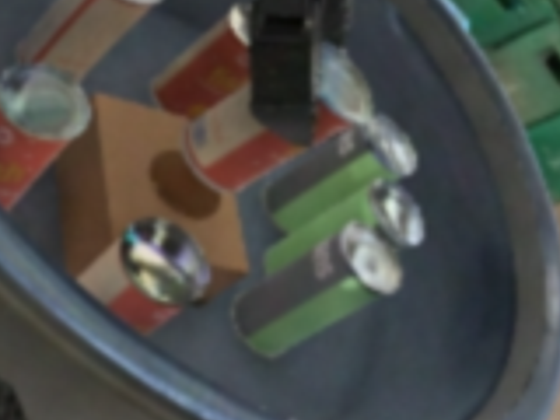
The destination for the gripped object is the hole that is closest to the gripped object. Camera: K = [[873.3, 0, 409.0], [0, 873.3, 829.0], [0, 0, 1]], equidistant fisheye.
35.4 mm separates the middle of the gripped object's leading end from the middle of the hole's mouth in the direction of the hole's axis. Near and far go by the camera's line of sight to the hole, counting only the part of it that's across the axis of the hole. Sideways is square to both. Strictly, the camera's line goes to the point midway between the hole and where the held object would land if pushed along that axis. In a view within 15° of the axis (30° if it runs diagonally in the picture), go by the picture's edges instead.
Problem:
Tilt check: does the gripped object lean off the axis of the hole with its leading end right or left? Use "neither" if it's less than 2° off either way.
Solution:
Left
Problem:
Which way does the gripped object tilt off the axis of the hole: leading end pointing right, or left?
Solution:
Left
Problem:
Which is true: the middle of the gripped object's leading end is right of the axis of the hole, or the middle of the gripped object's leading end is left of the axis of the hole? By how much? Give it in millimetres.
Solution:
2 mm left
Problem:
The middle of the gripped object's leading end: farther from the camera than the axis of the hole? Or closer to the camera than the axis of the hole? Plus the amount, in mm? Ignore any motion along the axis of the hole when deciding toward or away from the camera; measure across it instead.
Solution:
Unclear from this view: somewhere between 15 mm closer and 1 mm closer. I'd look again from closer, or from another side.
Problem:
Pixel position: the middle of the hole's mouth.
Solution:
(185, 184)
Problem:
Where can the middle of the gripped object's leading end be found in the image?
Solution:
(214, 156)
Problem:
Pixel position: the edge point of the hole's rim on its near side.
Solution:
(164, 202)
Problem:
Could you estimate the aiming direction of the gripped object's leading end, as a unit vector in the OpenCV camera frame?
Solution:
[-0.82, 0.03, 0.57]
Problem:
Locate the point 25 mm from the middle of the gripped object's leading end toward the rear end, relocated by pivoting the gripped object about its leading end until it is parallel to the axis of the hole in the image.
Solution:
(244, 132)
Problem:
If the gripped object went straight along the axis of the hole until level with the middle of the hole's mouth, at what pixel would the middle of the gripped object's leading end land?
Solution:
(175, 188)
